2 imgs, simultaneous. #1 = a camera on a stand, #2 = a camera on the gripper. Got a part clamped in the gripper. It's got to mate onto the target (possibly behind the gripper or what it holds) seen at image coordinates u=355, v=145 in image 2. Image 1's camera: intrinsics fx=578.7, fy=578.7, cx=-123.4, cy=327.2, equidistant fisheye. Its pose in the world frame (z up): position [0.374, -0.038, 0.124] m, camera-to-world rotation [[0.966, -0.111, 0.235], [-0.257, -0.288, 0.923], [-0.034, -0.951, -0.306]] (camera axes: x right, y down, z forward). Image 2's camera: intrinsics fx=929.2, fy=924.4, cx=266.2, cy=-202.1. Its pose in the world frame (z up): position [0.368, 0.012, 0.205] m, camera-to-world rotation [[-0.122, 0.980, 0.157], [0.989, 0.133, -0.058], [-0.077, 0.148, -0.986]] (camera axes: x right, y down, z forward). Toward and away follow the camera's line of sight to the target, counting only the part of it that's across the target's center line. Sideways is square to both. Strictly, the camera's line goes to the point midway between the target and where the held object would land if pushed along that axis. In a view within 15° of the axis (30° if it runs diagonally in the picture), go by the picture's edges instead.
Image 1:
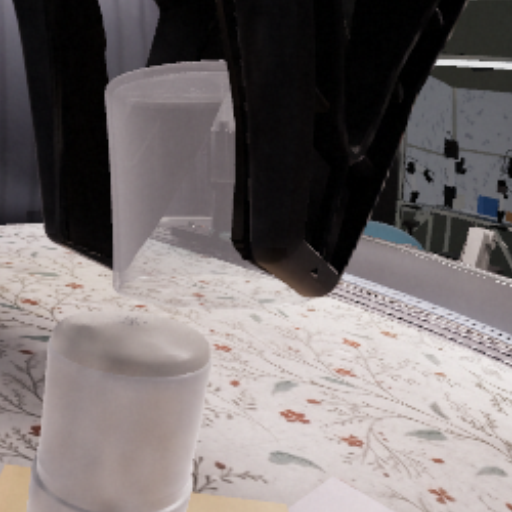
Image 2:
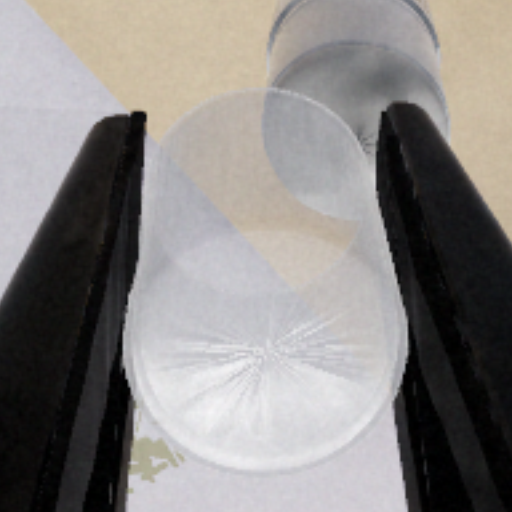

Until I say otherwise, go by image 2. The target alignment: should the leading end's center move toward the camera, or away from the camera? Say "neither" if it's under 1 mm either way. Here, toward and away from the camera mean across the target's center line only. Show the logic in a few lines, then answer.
Image 2: leading end at [258, 194], target at [355, 145]
Image 1: leading end at [214, 288], target at [133, 320]
Let g be the gap along the axis, d the offset away from image 2's camera, and s the offset to the right in image 2
s ≈ -11.0 mm
In image 2 it looks 5.2 mm out along the axis: 0.49 g + 0.87 d + 0.08 s = 5.2
In image 1 it looks 5.0 mm out along the axis: 0.96 g + 0.2 d + 0.2 s = 5.0
Solving: g = 6.8 mm, d = 3.1 mm
So: toward
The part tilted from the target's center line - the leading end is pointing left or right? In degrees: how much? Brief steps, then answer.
Leading end at [258, 194]
20 mm back along its center line: [264, 314]
If it were straight, that would be at [239, 316]
The difference has a component of 24.5 px right
At about 10.78 px/mm, that's 24.5 / 10.78 = 2.3 mm
Its tail end leans asin(2.3 / 20) = 7° that way, so its leading end points left
So: left, 7°
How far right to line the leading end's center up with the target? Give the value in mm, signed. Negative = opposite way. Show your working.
Leading end at [258, 194], target at [355, 145]
Gap along the axis ≈ 6.8 mm
Pushed straight on, it lands at [263, 162]
Its miss has a component of 91.5 px left
Scale that way ≈ 8.32 px/mm
Offset = 91.5 / 8.32 = 11.0 mm
So: +11.0
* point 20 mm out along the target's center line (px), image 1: [142, 172]
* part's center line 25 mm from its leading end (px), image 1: [203, 83]
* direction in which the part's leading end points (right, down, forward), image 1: [0.09, 0.97, 0.21]
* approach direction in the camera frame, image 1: [0.03, 0.95, 0.31]
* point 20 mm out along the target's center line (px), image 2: [359, 250]
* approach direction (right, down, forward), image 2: [0.08, -0.15, 0.99]
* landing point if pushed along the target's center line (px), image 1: [207, 341]
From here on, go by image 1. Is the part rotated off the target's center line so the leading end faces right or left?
right
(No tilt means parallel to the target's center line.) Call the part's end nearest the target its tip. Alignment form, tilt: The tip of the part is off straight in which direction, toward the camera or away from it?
The tip is off straight by 3° toward the camera.
